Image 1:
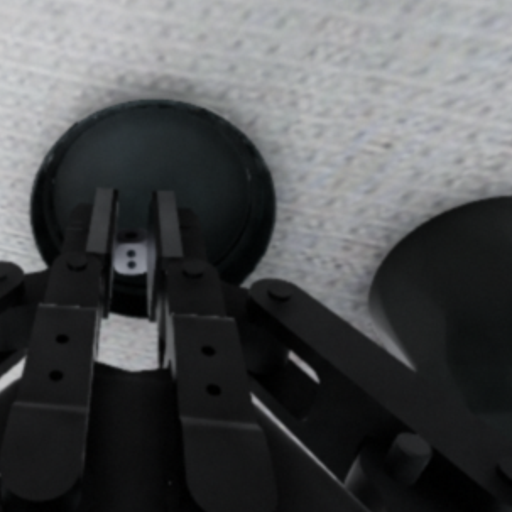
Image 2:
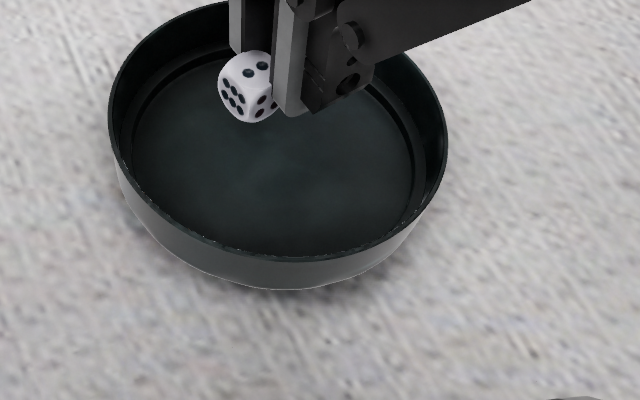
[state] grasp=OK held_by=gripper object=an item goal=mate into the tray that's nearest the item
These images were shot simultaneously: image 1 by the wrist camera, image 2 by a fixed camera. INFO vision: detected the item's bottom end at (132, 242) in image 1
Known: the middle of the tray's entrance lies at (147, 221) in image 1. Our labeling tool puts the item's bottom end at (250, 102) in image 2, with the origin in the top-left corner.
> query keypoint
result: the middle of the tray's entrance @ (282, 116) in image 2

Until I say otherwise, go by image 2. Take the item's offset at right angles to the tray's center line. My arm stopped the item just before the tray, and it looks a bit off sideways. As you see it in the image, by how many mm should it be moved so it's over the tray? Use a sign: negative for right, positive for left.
-7.9 mm

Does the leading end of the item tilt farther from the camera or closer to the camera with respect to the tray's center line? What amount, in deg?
1° farther

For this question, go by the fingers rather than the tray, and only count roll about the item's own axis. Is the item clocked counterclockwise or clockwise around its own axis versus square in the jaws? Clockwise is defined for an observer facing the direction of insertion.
counterclockwise
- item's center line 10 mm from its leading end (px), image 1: (131, 257)
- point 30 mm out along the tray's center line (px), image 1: (147, 266)
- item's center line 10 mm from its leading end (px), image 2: (254, 73)
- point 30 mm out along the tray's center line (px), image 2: (299, 24)
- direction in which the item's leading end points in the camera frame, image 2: [-0.16, 0.57, 0.81]
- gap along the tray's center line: 3.6 mm
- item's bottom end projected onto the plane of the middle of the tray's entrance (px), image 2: (248, 112)
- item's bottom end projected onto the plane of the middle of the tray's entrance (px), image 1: (132, 237)
